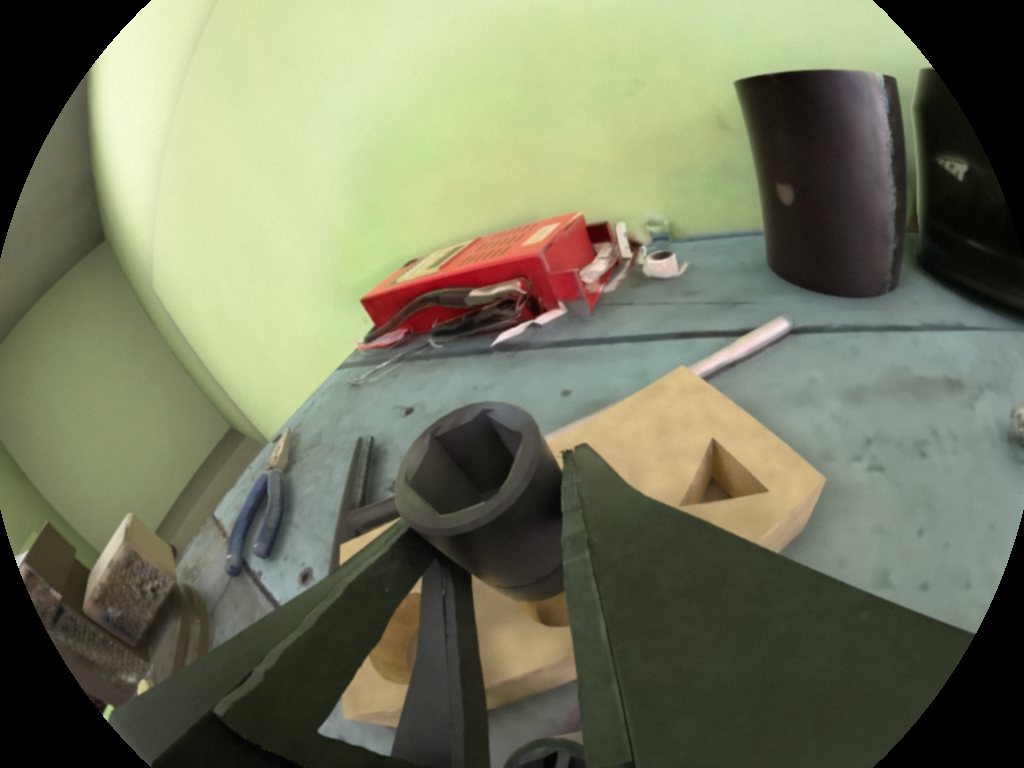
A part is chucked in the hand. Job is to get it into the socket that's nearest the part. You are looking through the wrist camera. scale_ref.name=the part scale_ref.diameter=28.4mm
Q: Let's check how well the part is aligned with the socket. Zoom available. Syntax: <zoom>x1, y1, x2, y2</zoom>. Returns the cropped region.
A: <zoom>360, 410, 690, 740</zoom>
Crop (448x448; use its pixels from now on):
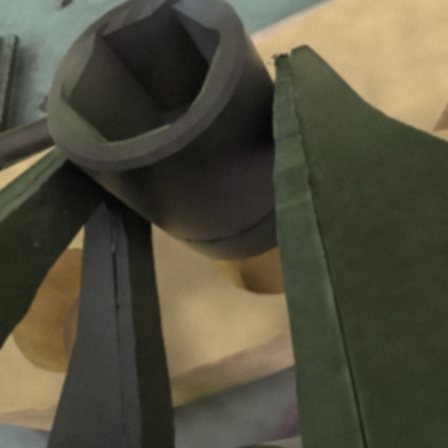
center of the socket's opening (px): (277,221)
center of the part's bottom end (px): (239,187)
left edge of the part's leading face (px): (167,201)
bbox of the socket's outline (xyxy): [204, 155, 355, 294]
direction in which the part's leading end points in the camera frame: [0.39, 0.72, 0.58]
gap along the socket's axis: 22 mm
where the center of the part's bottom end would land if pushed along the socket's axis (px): (273,229)

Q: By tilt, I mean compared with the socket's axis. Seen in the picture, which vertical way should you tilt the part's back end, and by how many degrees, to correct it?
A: Up, 2°

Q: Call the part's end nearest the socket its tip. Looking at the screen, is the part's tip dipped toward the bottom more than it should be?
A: No

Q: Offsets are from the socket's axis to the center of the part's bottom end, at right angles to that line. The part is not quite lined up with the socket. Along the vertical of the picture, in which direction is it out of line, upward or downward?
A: Downward

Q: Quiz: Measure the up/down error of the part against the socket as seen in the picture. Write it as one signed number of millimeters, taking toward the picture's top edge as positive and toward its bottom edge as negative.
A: -2 mm
